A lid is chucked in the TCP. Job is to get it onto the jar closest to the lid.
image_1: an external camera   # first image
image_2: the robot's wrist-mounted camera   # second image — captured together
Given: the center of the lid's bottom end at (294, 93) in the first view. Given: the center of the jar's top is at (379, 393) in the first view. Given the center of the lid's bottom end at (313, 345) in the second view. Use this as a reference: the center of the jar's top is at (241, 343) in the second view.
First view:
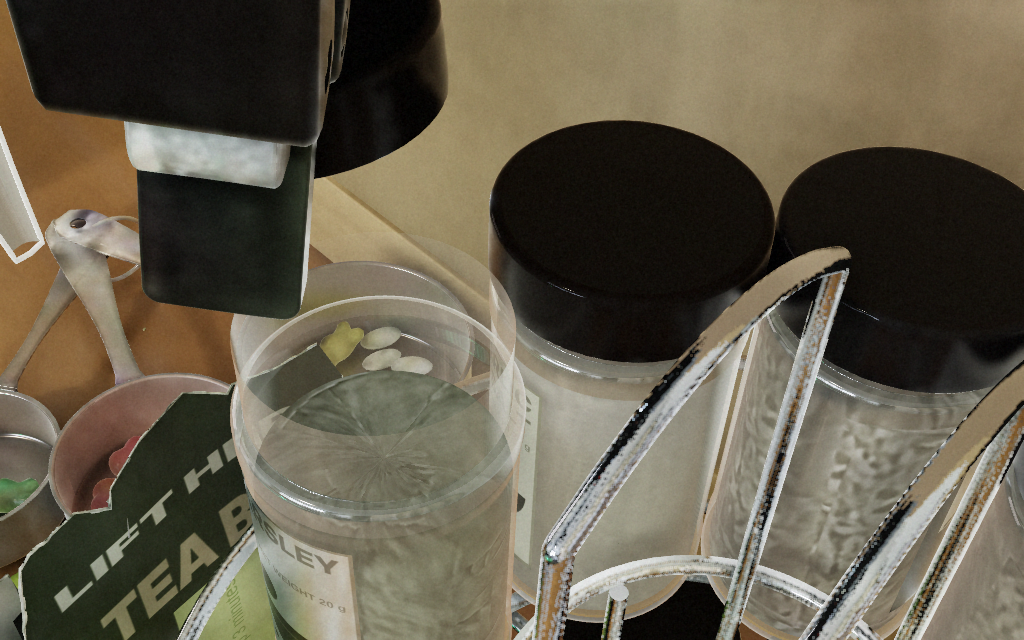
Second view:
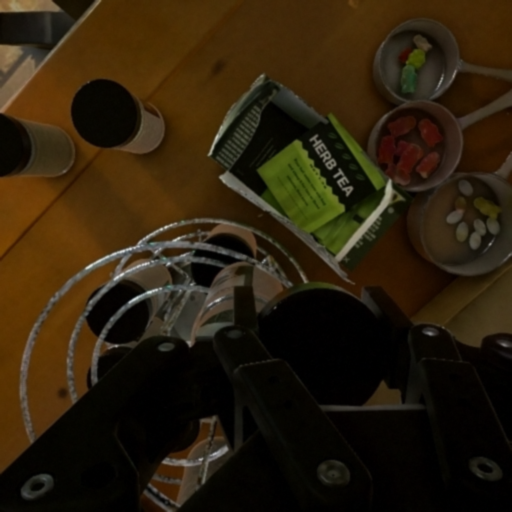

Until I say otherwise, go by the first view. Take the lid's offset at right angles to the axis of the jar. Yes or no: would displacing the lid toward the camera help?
Yes
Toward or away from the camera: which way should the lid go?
Toward the camera
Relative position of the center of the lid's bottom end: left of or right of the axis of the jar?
Left
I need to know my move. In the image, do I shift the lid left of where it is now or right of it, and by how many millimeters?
Right of it, 8 mm
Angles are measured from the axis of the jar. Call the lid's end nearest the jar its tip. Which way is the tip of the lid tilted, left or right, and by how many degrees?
Right, 4.1 degrees
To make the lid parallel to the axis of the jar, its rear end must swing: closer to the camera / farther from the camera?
Closer
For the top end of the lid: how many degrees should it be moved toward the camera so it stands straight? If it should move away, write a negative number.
+3.8°
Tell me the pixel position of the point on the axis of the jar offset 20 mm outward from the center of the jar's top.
(372, 296)
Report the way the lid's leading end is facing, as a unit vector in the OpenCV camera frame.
[0.05, 0.74, 0.67]
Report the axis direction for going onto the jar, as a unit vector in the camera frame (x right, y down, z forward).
[-0.03, 0.70, 0.71]
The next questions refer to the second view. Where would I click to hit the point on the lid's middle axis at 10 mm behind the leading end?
(318, 354)
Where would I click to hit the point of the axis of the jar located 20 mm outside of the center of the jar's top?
(238, 362)
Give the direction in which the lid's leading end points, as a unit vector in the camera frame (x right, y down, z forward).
[-0.04, -0.10, 0.99]
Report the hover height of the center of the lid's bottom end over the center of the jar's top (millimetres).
34 mm
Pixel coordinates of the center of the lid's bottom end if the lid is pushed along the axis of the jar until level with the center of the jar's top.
(304, 314)
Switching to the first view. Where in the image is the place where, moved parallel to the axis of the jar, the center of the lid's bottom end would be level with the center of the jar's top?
(314, 267)
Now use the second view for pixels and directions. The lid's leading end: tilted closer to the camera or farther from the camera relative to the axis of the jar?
Farther
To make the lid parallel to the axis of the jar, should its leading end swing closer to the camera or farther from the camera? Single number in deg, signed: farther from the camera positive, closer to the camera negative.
-4.4
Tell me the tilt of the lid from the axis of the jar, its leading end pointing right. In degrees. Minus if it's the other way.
-3.4
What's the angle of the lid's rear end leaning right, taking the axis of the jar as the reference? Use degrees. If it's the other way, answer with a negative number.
3.4
